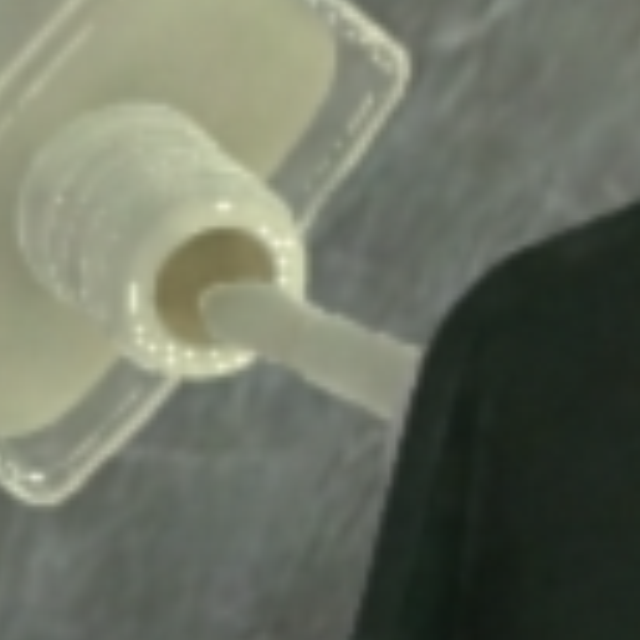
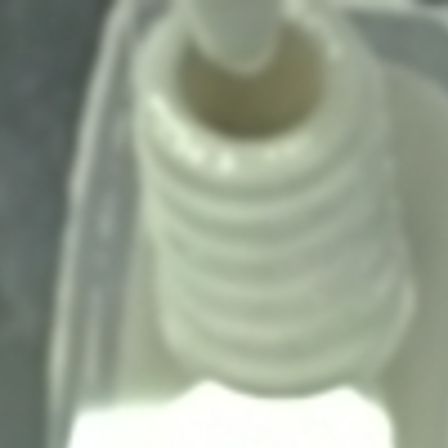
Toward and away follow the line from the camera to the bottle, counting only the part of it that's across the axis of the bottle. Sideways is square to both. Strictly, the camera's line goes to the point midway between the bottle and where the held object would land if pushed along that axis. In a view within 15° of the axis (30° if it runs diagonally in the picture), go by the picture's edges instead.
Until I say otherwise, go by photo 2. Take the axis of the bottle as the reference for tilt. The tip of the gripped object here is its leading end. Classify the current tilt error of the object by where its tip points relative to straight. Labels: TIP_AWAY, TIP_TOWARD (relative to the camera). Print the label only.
TIP_AWAY
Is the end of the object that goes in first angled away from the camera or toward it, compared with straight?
away
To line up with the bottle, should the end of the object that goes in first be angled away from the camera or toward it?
toward
